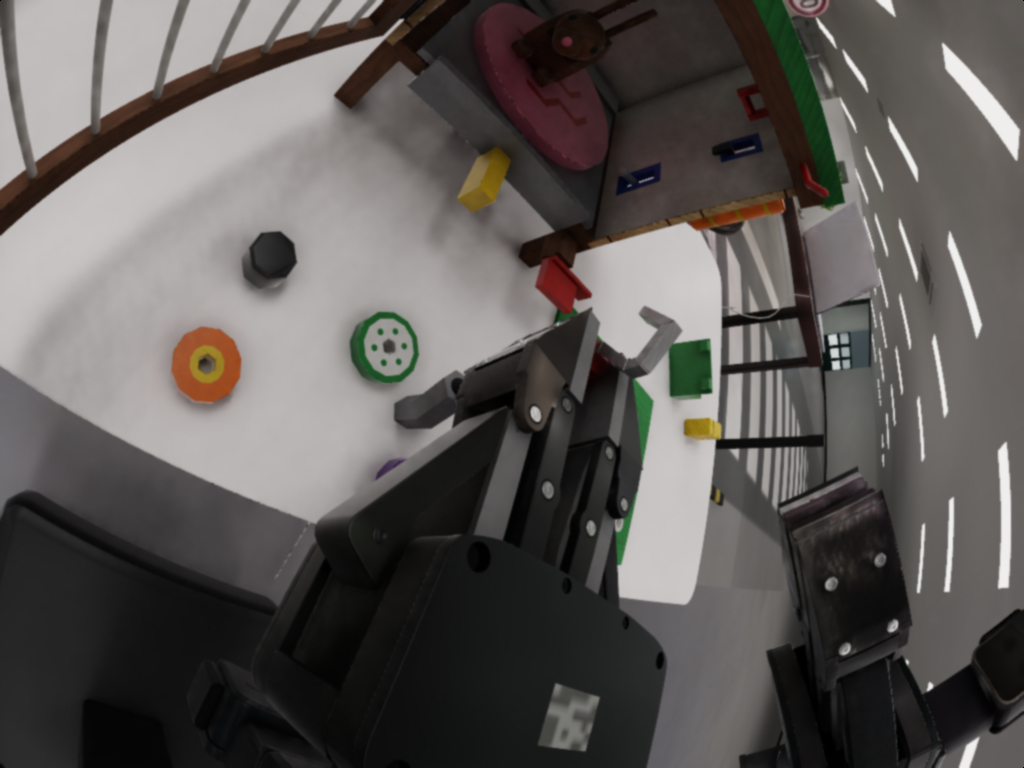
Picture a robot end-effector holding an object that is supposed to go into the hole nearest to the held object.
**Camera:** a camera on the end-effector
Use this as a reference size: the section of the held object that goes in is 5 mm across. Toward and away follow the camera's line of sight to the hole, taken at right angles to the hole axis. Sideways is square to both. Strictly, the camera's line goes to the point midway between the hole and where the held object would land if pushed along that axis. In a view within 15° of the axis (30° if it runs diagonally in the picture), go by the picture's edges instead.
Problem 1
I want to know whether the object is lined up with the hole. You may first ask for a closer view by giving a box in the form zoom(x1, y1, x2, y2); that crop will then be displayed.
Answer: zoom(410, 350, 510, 450)
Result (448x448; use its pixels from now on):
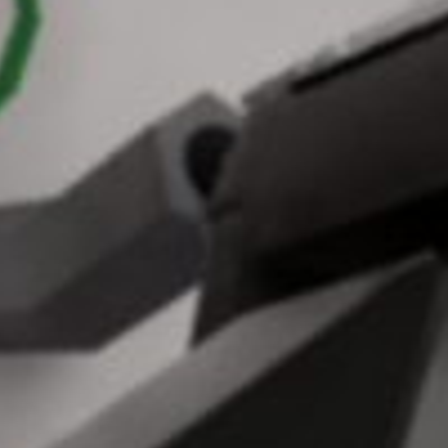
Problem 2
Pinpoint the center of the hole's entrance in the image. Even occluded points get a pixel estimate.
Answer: (225, 170)
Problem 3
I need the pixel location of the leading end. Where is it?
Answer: (210, 235)
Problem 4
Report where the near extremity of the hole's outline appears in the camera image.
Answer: (195, 191)
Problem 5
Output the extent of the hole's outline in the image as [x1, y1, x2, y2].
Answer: [184, 124, 266, 217]
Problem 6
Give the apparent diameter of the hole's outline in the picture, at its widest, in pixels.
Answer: 101 px
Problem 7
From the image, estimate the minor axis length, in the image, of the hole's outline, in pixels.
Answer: 71 px
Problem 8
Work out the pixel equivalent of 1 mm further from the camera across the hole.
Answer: 6.8
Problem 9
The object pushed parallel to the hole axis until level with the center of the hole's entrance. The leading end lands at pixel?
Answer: (198, 243)
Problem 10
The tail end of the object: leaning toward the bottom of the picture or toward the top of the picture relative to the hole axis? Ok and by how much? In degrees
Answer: Can't tell exactly from this view: probably between 9 degrees up and 22 degrees down. I'd look again from closer, or from another side.
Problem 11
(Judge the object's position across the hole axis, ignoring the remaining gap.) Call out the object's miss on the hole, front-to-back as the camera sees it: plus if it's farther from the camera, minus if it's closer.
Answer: -9.1 mm
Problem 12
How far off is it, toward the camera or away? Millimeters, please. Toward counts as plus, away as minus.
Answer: +9.1 mm
